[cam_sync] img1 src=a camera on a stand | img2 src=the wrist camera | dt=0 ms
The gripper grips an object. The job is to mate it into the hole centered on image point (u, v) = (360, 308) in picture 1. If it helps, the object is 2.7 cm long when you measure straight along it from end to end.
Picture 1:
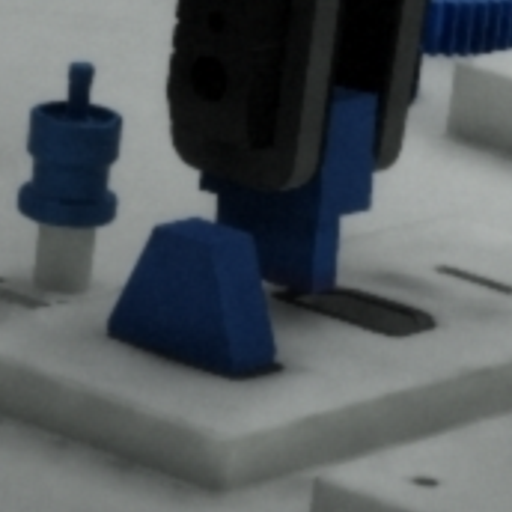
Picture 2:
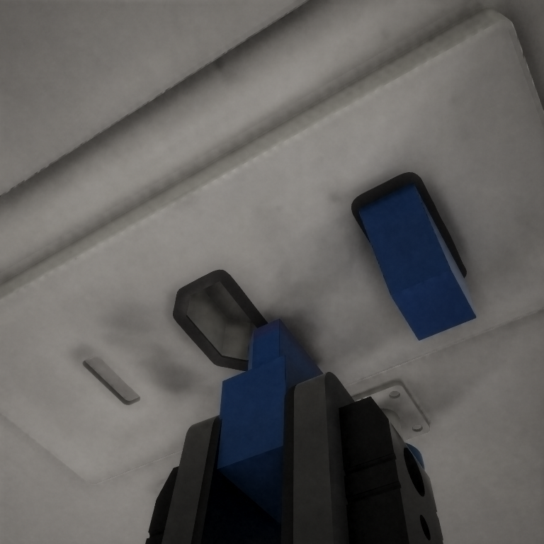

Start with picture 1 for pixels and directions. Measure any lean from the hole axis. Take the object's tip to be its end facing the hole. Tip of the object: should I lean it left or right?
Left.

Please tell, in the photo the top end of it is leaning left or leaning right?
left

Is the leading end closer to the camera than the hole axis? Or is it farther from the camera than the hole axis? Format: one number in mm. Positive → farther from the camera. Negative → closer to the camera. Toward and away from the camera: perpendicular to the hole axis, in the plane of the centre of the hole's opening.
0

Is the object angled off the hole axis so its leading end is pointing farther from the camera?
no

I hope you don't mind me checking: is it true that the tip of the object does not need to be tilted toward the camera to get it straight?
Yes
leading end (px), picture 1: (278, 277)
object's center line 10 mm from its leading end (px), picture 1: (284, 207)
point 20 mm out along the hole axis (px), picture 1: (378, 171)
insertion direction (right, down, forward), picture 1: [-0.12, 0.96, 0.25]
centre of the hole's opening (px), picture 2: (225, 327)
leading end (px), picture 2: (285, 357)
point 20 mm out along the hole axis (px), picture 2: (214, 410)
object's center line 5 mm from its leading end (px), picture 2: (286, 377)
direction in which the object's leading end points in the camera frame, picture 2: [0.01, -0.62, 0.78]
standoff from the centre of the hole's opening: 3 mm
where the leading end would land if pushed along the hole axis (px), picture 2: (285, 345)
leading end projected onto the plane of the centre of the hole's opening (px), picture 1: (276, 299)

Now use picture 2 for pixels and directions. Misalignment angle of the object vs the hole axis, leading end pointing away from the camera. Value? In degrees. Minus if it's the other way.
-4

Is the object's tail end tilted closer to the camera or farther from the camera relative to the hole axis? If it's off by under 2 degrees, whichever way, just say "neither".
farther

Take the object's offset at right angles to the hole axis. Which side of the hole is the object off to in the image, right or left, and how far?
Right, 11 mm

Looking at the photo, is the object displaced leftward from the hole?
No
